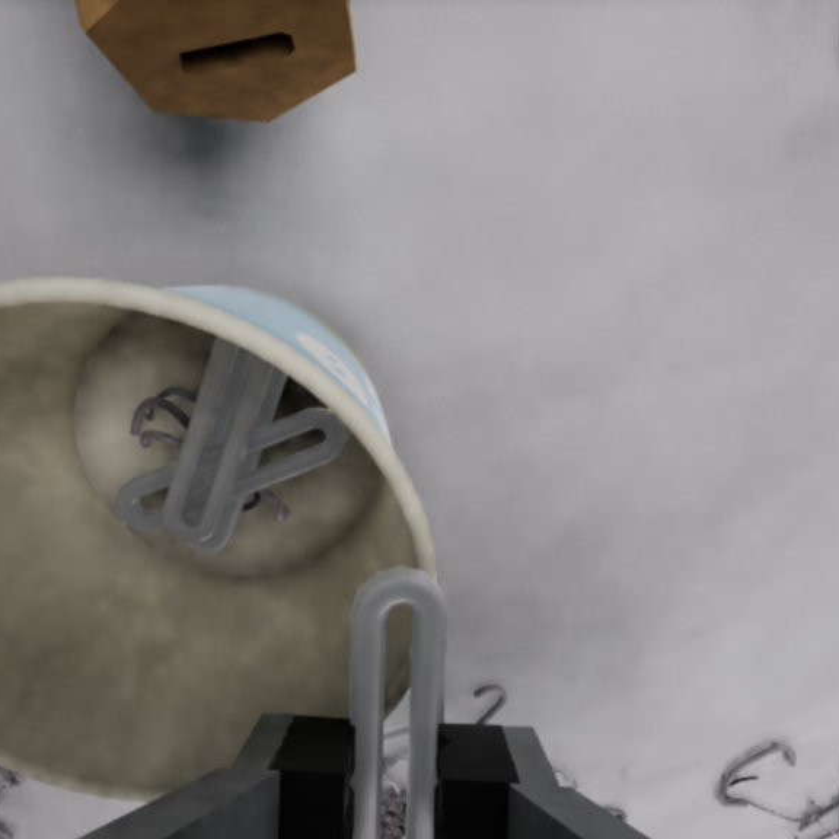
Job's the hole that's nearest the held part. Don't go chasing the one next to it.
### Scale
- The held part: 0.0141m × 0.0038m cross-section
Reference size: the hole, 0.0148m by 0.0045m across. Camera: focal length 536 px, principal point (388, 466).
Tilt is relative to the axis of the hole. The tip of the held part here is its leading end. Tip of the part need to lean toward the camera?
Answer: No

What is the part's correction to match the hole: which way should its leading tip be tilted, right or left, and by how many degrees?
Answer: Left, 11 degrees

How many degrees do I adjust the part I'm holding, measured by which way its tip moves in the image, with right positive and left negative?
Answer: -11°

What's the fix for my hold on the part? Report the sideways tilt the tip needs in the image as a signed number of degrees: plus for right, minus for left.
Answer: -11°

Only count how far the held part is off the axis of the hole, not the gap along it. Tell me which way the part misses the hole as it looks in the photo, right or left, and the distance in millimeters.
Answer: Right, 9.1 millimeters

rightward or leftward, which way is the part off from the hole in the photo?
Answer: rightward

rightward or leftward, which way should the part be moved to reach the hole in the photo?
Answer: leftward
